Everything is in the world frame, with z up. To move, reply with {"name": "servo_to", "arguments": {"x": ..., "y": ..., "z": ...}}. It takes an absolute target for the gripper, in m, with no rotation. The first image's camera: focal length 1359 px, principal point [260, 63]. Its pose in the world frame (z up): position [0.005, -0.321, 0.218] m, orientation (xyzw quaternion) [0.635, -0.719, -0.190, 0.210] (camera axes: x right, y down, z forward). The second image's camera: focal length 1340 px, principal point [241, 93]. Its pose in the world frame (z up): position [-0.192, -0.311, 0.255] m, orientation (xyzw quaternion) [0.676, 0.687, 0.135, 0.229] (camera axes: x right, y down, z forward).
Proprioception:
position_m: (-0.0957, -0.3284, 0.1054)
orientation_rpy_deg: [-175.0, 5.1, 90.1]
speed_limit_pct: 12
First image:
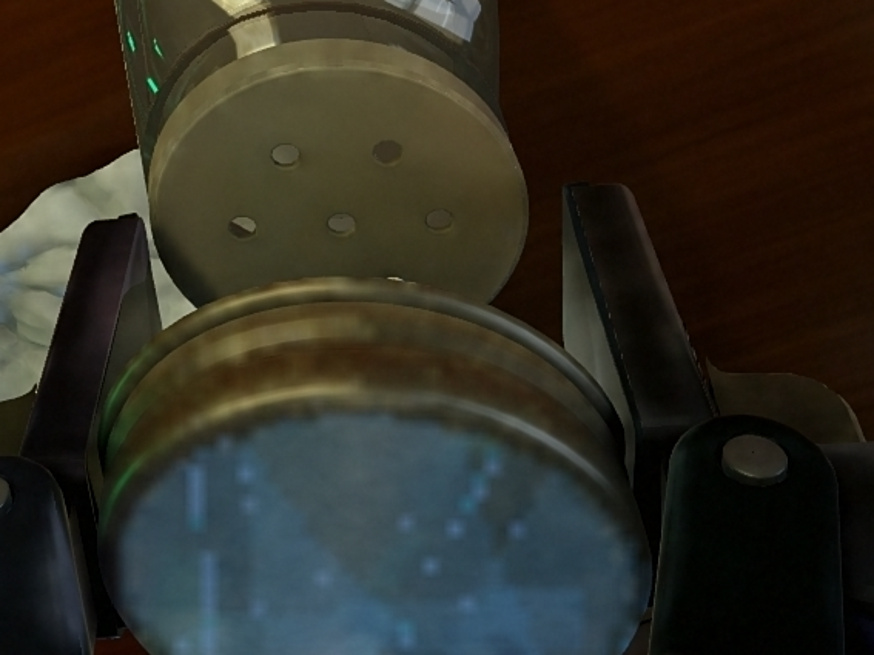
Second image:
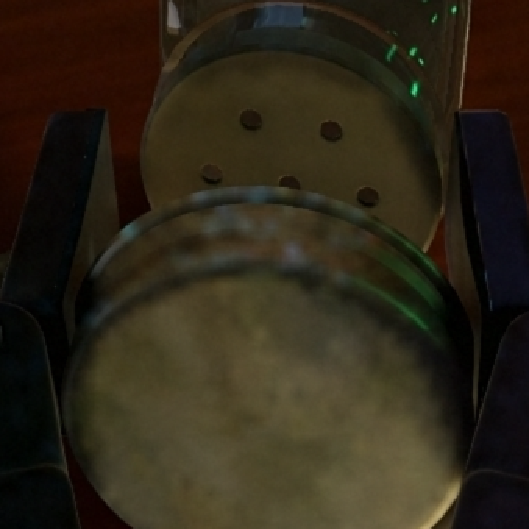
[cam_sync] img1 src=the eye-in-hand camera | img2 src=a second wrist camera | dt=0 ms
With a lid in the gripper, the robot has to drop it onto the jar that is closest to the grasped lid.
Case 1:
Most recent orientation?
[-175.0, 5.1, 90.1]
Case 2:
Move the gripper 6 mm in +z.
{"name": "servo_to", "arguments": {"x": -0.0957, "y": -0.3284, "z": 0.1114}}
